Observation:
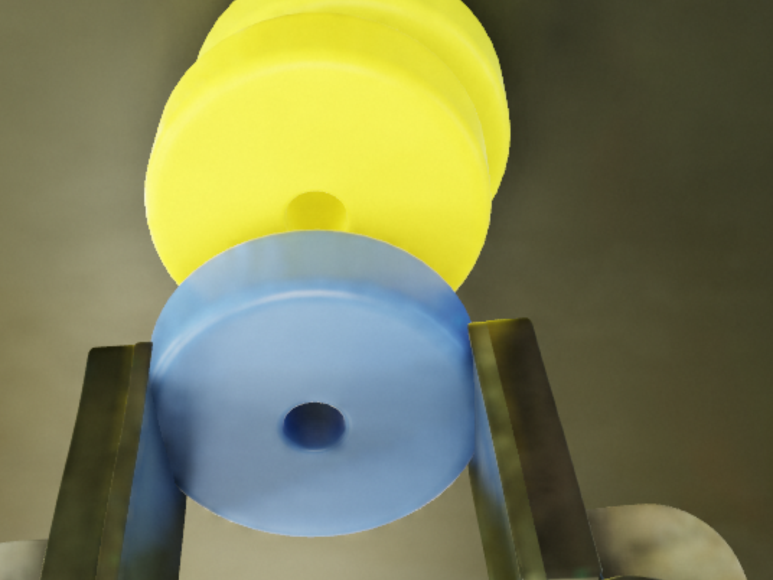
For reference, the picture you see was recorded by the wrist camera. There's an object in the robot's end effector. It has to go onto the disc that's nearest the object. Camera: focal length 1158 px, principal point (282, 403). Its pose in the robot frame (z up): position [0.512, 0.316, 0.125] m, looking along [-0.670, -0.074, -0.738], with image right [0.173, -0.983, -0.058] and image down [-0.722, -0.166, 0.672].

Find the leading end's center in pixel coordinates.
(312, 361)

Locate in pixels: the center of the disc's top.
(315, 219)

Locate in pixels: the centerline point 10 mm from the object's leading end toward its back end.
(314, 421)

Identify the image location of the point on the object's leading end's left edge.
(150, 356)

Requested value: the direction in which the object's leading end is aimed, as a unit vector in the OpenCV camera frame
[0.00, -0.67, 0.75]

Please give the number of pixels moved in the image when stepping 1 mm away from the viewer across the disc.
8.1

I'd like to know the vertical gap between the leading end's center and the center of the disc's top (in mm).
3.0

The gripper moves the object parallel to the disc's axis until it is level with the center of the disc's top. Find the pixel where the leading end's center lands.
(313, 343)

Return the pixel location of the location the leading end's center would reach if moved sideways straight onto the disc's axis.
(314, 236)

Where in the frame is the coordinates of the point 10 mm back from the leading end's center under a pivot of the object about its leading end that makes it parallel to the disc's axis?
(308, 422)

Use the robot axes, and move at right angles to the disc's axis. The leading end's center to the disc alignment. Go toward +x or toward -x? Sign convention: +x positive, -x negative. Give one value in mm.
+16.4

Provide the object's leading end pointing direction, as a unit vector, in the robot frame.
[-0.02, 0.05, -1.00]

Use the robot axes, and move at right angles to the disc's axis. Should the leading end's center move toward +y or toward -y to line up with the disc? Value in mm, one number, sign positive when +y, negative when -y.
+2.9

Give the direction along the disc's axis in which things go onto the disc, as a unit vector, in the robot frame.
[0.00, 0.00, -1.00]

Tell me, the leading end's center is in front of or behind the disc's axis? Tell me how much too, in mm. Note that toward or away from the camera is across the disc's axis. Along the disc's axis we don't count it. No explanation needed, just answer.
16.7 mm behind

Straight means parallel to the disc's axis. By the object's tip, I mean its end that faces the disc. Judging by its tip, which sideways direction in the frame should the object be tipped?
Right

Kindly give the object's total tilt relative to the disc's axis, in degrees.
3
